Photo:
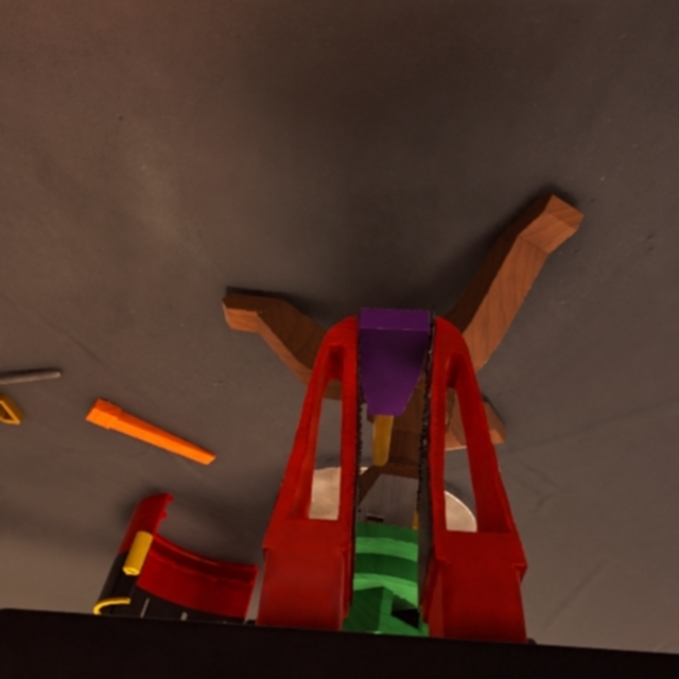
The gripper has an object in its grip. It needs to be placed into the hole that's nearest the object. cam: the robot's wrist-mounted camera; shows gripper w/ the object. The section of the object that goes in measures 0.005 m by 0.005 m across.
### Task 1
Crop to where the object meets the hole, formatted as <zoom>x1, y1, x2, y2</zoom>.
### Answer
<zoom>290, 380, 460, 550</zoom>
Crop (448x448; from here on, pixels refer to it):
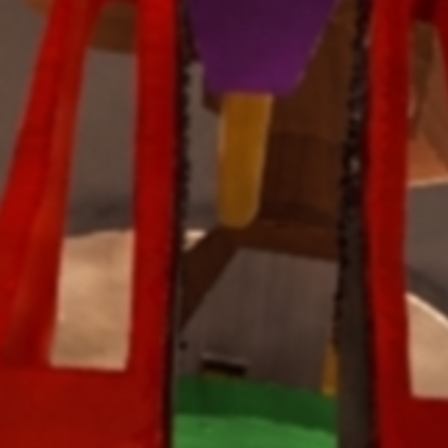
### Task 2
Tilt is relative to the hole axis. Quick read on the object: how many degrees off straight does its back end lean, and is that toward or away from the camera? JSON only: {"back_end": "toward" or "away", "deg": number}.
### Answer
{"back_end": "toward", "deg": 4}
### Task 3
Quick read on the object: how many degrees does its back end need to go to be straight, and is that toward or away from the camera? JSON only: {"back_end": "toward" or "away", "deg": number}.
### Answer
{"back_end": "away", "deg": 4}
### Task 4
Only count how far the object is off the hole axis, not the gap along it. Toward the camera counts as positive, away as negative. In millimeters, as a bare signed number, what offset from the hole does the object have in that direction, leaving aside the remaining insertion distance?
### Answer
-8
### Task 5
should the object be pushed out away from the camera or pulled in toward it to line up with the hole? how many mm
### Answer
pulled in toward the camera, 8 mm
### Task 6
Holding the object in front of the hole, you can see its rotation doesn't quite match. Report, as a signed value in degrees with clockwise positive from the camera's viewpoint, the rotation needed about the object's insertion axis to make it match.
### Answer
+7 degrees
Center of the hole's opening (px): (222, 380)
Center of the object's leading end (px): (234, 210)
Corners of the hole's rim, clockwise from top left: (203, 356), (247, 363), (240, 405), (196, 397)
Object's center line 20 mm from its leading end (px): (243, 133)
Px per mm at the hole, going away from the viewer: 7.2
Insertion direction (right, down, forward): [0.01, 0.64, 0.77]
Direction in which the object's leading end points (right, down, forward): [0.00, 0.58, 0.81]
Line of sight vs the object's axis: 26 degrees
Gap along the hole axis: 31 mm
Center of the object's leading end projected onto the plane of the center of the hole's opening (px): (227, 324)
